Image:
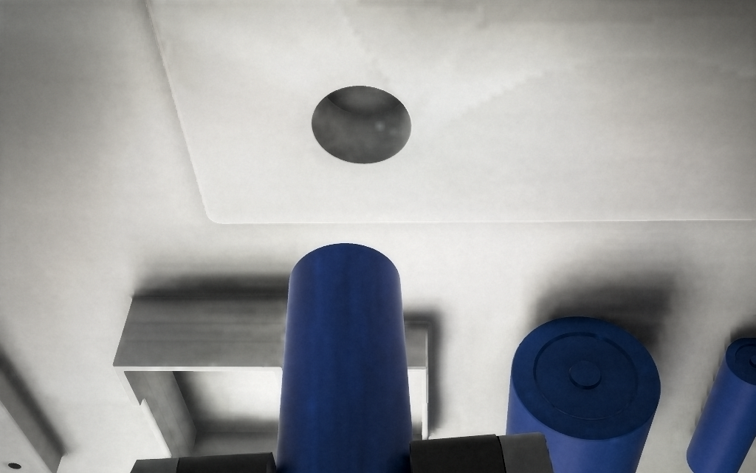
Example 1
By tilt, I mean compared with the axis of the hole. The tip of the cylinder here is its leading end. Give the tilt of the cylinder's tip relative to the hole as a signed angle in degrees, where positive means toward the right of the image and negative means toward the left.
-3°
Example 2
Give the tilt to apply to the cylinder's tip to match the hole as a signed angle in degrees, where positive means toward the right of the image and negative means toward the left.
+3°
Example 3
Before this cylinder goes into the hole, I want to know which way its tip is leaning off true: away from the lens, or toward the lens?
Away from the lens
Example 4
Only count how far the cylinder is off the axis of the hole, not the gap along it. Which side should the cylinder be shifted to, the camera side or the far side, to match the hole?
The camera side, 2.0 mm.
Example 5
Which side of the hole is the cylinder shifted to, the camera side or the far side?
The far side, 2.0 mm.
